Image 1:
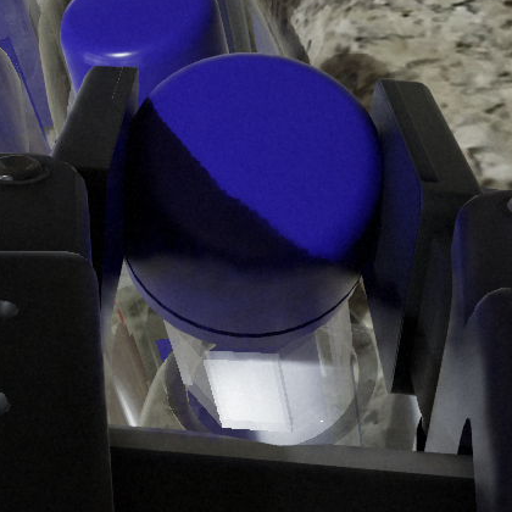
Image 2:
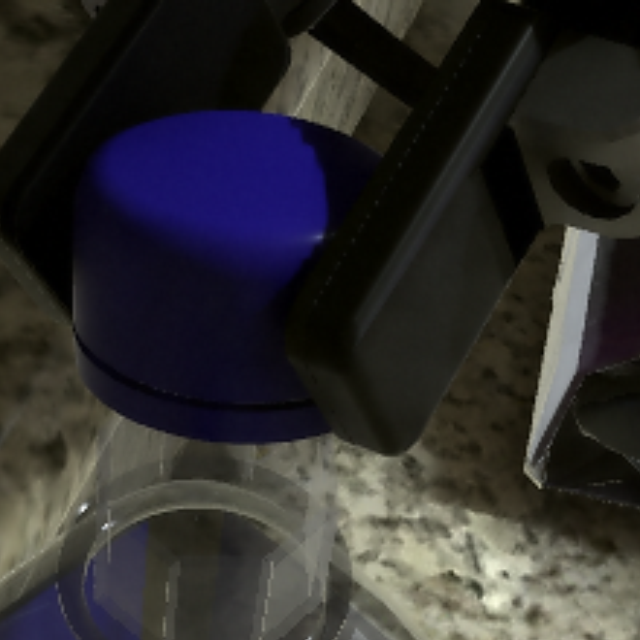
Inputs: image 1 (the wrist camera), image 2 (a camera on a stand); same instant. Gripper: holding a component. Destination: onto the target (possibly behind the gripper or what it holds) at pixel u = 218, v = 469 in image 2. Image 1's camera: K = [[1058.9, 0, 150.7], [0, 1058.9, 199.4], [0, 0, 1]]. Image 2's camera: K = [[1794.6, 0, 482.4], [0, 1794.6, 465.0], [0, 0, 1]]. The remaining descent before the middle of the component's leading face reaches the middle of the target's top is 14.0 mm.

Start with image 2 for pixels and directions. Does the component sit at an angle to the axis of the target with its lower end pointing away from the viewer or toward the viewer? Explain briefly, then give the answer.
Lower end at (239, 357)
20 mm back along its center line: (247, 163)
If it were straight, that would be at (257, 204)
The difference has a component of 47.8 px away from the viewer
At about 7.78 px/mm, that's 47.8 / 7.78 = 6.1 mm
Its top leans asin(6.1 / 20) = 18° that way, so its lower end points toward the viewer
Answer: toward

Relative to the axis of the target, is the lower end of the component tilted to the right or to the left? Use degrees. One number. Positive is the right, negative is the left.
4

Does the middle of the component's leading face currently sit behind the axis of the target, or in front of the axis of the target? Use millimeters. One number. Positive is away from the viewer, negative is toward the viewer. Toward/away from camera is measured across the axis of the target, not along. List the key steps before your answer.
Image 2: lower end at (239, 357), target at (218, 469)
Image 1: lower end at (242, 235), target at (252, 290)
Let g be the gap along the axis, d the offset away from image 2's camera, and s the offset to the right in image 2
s ≈ 0.8 mm
In image 2 it looks 10.8 mm out along the axis: 0.62 g + 0.79 d = 10.8
In image 1 it looks 6.9 mm out along the axis: 0.65 g - 0.71 d - 0.27 s = 6.9
Solving: g = 13.9 mm, d = 2.7 mm
Answer: 2.7

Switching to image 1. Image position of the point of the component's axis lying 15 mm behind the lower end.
(251, 170)

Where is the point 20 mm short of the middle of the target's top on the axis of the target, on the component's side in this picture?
(230, 186)

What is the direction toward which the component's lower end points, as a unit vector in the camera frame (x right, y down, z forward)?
[0.01, 0.52, 0.85]

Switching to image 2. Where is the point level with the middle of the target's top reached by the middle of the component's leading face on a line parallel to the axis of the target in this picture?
(229, 448)

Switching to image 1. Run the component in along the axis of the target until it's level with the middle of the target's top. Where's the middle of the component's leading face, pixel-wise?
(258, 305)
